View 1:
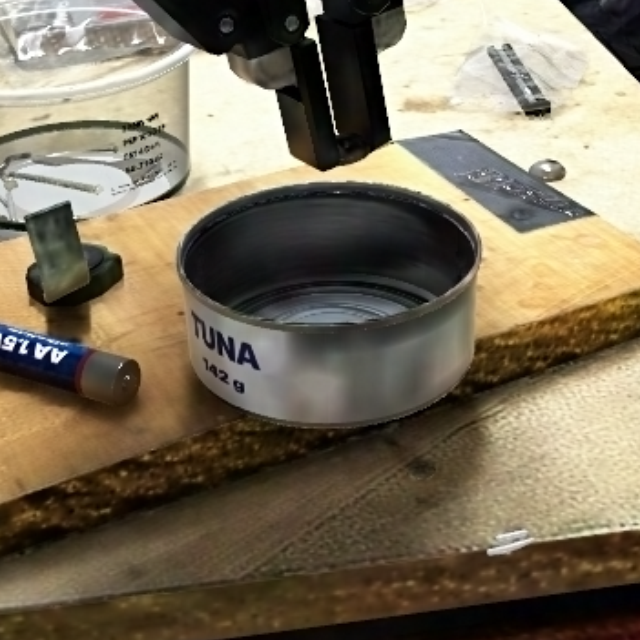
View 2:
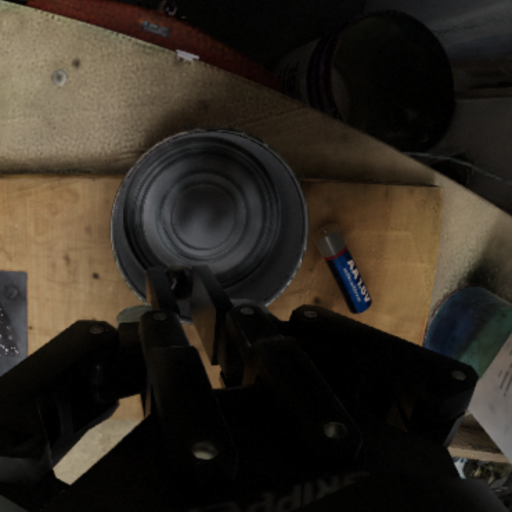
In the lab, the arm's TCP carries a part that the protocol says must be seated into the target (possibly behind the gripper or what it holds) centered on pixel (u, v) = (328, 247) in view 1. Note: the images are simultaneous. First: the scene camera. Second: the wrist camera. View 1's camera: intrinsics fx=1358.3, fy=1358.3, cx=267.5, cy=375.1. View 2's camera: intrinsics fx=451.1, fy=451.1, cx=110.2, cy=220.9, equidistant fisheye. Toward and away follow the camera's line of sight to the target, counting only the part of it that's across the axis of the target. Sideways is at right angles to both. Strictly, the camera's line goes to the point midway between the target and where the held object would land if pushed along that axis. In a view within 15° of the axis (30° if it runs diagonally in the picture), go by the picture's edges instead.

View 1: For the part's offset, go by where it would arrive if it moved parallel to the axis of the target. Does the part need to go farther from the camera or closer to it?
Closer to the camera, by 21.9 mm.

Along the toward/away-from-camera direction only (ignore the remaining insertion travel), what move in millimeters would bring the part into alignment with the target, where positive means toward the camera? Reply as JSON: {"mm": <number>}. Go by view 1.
{"mm": 21.9}

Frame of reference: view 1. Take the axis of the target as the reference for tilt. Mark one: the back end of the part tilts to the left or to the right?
left

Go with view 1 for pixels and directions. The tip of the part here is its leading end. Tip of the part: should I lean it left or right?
Left.

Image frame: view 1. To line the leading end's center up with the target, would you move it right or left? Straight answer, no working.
left

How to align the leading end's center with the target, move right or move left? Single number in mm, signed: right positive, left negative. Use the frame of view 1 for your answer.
-5.9
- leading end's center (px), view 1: [345, 155]
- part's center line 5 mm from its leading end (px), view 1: [342, 139]
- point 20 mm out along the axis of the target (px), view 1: [325, 182]
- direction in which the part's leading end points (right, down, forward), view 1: [0.19, 0.83, 0.53]
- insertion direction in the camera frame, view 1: [0.06, 0.84, 0.54]
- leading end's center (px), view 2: [176, 282]
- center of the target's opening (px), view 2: [212, 230]
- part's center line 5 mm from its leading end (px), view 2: [179, 287]
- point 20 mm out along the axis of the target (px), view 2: [219, 242]
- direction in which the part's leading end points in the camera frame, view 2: [-0.03, -0.25, 0.97]
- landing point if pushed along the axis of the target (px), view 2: [174, 268]
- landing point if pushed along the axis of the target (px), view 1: [347, 212]
